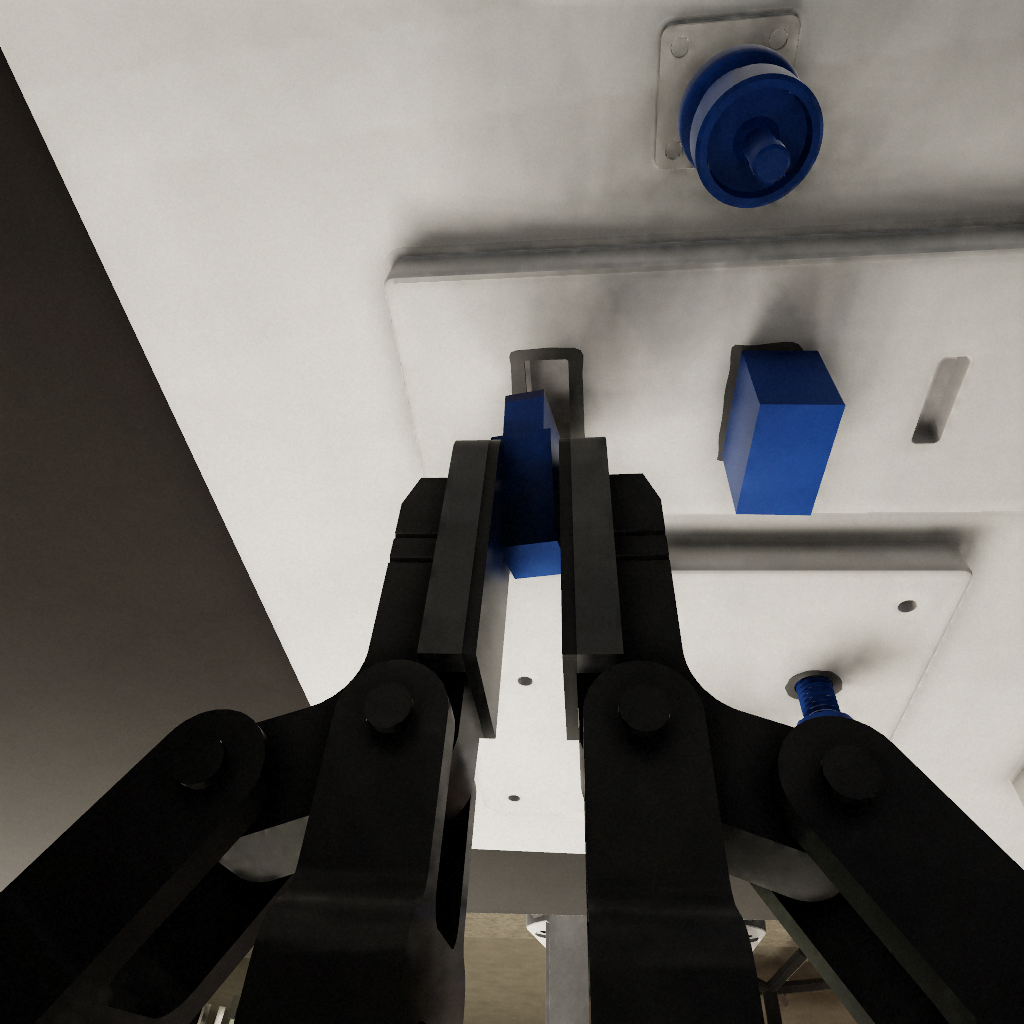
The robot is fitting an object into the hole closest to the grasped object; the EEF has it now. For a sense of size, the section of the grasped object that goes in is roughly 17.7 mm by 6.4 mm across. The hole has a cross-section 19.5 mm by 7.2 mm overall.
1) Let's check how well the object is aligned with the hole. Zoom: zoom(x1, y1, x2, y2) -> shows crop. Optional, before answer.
zoom(340, 300, 690, 650)
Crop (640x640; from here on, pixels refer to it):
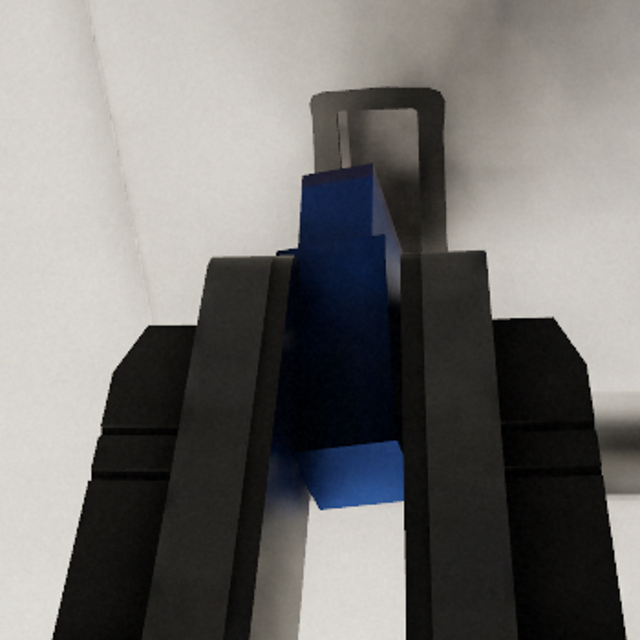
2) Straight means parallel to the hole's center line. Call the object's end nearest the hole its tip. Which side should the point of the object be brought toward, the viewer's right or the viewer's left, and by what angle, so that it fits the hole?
The viewer's right, 2.7°
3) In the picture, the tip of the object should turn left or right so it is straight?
right
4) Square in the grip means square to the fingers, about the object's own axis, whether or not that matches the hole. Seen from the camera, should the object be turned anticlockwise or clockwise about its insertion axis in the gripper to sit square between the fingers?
Clockwise
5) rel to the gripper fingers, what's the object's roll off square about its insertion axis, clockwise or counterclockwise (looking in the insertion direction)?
counterclockwise
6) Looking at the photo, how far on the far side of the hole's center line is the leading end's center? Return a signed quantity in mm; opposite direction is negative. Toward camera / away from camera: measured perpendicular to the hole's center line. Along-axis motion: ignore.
0
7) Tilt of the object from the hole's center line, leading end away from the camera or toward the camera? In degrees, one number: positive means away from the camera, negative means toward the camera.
-13.7
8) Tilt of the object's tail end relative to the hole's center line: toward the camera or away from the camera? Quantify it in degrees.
away, 13.7°
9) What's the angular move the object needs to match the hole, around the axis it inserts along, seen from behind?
10.4 degrees clockwise
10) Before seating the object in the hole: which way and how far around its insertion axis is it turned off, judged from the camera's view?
counterclockwise 10.4°
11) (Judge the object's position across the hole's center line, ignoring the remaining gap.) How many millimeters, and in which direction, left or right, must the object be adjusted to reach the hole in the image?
2 mm, right
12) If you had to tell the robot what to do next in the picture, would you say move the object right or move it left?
I'd say move it right.
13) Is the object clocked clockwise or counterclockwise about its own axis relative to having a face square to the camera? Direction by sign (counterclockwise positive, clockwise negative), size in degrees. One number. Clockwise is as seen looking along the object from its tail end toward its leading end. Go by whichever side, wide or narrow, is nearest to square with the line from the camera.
14.7
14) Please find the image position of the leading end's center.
(361, 235)
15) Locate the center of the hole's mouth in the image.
(381, 200)
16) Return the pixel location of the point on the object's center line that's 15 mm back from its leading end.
(358, 367)
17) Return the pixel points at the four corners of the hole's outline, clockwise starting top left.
(337, 110), (416, 107), (421, 281), (350, 283)
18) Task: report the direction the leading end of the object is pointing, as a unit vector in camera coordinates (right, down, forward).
[0.04, -0.82, 0.57]
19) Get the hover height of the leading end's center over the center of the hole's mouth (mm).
6 mm
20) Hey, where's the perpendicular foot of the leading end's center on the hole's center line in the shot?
(379, 233)
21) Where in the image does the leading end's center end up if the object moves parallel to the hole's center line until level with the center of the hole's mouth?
(364, 202)
